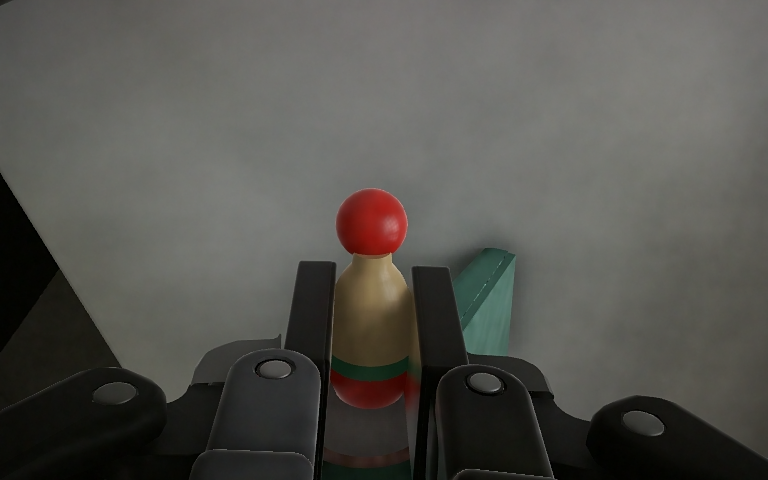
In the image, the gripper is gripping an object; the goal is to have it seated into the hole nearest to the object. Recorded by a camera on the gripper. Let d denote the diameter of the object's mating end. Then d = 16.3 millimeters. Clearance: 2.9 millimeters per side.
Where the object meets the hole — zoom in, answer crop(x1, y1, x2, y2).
crop(210, 110, 580, 480)
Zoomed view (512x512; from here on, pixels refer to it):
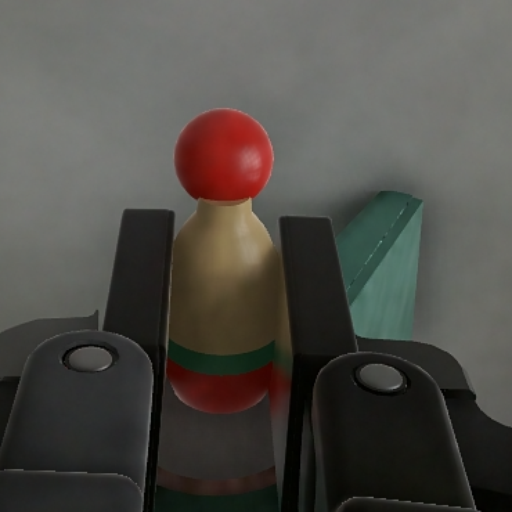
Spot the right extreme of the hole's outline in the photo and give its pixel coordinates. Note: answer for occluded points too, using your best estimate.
[304, 417]
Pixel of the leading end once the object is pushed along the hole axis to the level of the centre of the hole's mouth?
[220, 389]
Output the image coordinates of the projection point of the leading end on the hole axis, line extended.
[216, 417]
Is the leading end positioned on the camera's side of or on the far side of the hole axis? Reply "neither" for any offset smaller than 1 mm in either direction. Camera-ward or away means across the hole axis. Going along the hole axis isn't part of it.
far side
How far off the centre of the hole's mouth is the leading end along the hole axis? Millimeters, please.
0.3 mm
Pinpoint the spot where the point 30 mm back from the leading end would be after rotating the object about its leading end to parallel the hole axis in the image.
[218, 185]
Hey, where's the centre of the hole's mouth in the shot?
[216, 419]
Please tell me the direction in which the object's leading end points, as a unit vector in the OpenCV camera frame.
[-0.03, 0.89, 0.46]
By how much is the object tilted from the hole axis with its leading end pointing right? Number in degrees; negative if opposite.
-1
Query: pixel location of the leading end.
[220, 387]
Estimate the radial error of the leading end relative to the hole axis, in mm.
6.1 mm
